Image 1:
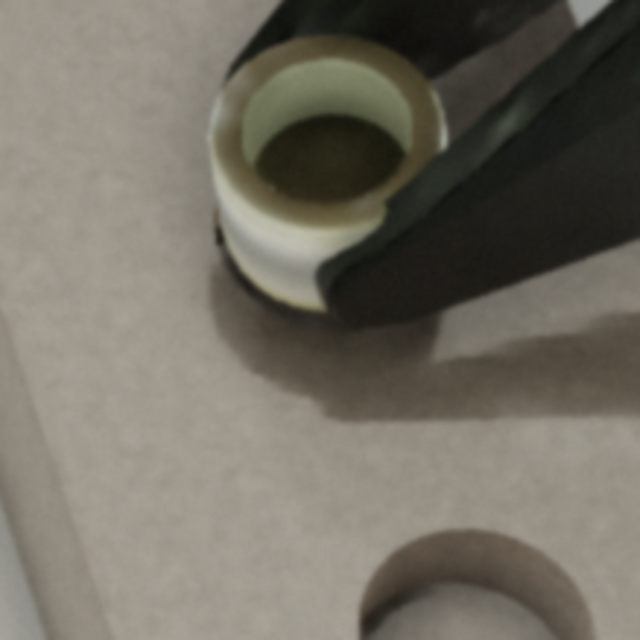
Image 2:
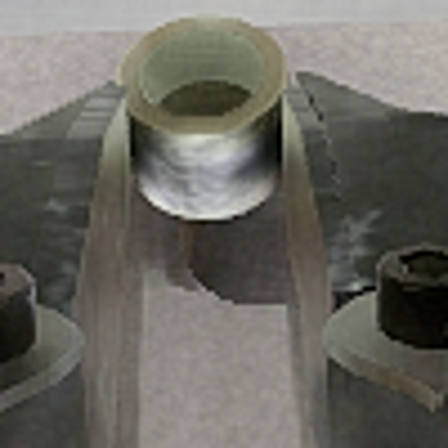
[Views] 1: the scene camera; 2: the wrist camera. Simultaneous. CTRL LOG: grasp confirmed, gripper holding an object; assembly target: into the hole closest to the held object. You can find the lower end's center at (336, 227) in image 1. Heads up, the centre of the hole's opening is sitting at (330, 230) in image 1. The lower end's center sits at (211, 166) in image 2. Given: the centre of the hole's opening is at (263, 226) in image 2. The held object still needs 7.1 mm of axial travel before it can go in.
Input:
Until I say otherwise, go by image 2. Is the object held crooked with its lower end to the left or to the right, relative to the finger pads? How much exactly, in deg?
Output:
3° right
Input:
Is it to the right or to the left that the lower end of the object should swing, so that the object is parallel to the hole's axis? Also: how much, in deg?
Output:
4° right
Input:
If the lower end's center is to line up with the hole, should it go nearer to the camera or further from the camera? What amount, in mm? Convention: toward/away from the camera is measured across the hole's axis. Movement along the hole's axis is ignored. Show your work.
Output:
Image 2: lower end at (211, 166), hole at (263, 226)
Image 1: lower end at (336, 227), hole at (330, 230)
Let g be the gap along the axis, d the offset away from image 2's camera, and s the offset to the right in image 2
s ≈ -3.5 mm
In image 2 it looks 5.9 mm out along the axis: 0.49 g + 0.87 d + 0.02 s = 5.9
In image 1 it looks 0.3 mm out along the axis: 0.56 g - 0.57 d + 0.6 s = 0.3
Solving: g = 7.2 mm, d = 2.8 mm
=> 2.8 mm nearer
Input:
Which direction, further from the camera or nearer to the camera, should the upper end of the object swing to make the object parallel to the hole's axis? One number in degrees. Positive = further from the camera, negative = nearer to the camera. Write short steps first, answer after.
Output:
Lower end at (211, 166)
10 mm back along its center line: (203, 85)
If it were straight, that would be at (198, 103)
The difference has a component of 18.4 px further from the camera
At about 9.79 px/mm, that's 18.4 / 9.79 = 1.9 mm
Its upper end leans asin(1.9 / 10) = 11° that way, so its lower end points nearer to the camera
=> -11
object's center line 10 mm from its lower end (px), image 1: (328, 144)
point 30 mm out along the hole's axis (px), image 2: (226, 32)
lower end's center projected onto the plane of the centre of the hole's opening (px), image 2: (220, 206)
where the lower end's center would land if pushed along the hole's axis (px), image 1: (319, 286)
